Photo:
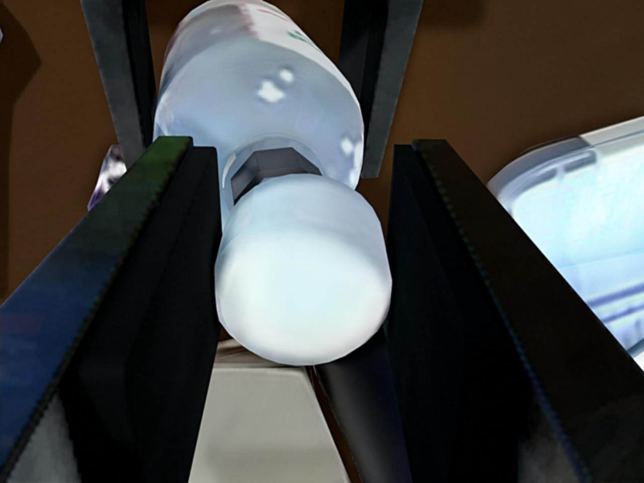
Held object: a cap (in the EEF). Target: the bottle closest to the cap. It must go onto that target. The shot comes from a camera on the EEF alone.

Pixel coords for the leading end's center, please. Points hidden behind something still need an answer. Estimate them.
(303, 247)
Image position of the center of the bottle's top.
(283, 213)
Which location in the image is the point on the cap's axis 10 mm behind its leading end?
(301, 289)
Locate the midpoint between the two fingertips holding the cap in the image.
(302, 229)
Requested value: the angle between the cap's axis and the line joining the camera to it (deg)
31
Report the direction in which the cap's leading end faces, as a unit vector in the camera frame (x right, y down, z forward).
[-0.01, -0.51, 0.86]
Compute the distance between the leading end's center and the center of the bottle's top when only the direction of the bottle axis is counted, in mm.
20.3
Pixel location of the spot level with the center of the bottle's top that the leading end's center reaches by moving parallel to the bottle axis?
(282, 187)
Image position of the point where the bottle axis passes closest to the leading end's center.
(304, 276)
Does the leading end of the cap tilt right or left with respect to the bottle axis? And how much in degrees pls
11° right
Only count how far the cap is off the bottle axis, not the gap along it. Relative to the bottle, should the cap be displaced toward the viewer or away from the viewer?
Away from the viewer
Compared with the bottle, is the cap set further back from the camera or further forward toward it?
Further forward
